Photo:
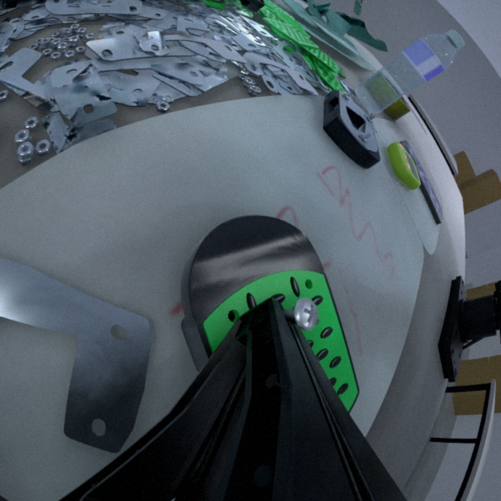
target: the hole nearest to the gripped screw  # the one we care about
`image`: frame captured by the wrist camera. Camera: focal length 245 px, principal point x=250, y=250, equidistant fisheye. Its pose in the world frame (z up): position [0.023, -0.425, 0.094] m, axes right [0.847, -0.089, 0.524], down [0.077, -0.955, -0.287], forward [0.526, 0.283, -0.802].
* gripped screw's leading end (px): x=238, y=323
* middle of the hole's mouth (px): x=233, y=315
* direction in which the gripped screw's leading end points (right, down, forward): [-0.57, 0.30, 0.76]
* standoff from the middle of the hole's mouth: 2.1 mm
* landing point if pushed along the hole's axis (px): x=235, y=323
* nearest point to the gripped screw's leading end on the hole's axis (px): x=236, y=315
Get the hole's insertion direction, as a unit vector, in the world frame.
[0.00, 0.00, -1.00]
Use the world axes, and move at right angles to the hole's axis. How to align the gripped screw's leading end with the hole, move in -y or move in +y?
+y
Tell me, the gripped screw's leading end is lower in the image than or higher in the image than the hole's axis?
lower
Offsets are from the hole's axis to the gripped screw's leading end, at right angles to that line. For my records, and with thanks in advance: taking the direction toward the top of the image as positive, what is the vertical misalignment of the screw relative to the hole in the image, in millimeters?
-2.6 mm
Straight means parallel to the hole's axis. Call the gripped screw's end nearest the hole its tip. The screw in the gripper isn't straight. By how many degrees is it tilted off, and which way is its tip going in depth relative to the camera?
3°, tip toward the camera
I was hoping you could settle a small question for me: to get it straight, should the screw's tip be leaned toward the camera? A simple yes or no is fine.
No
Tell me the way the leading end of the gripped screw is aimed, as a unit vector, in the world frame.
[-0.06, -0.02, -1.00]
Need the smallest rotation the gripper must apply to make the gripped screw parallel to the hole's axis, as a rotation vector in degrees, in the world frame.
[1, -3, 0]
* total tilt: 4°
